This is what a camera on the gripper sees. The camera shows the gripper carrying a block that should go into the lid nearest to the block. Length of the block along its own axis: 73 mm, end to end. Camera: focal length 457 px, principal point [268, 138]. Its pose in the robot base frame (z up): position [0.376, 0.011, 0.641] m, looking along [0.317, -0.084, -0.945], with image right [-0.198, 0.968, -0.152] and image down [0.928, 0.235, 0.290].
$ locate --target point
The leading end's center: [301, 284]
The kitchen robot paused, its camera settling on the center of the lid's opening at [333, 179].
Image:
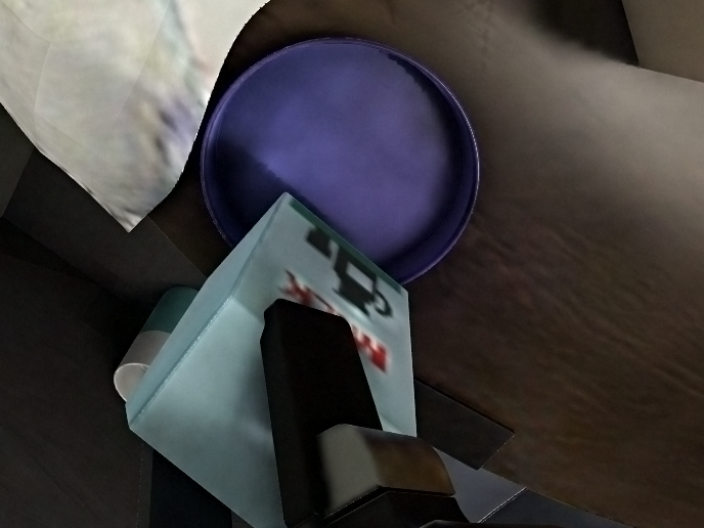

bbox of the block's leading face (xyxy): [206, 189, 410, 368]
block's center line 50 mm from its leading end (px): [259, 412]
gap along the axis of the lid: 13.1 mm
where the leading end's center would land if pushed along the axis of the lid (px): [304, 263]
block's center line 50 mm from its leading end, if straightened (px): [284, 411]
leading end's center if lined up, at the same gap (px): [332, 195]
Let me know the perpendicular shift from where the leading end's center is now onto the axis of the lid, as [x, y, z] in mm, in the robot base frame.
[-34.6, 2.0, 0.0]
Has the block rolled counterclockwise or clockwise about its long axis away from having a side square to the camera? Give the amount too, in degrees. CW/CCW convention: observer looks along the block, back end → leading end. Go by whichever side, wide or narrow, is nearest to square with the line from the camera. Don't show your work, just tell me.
clockwise, 22.6°
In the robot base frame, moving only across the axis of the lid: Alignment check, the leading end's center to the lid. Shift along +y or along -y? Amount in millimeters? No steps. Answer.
+y, 2.0 mm
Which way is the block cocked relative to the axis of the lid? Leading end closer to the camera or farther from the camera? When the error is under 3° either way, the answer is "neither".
neither
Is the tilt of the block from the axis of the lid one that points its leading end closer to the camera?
yes
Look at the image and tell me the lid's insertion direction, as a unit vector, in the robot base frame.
[0.00, 0.00, -1.00]
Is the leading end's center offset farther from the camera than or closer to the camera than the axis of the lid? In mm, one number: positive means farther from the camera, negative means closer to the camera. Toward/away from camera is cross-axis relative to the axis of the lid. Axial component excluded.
34.0
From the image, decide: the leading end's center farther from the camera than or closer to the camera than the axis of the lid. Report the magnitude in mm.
farther, 34.0 mm
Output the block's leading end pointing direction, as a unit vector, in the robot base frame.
[-0.06, 0.11, -0.99]
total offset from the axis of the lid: 34.7 mm
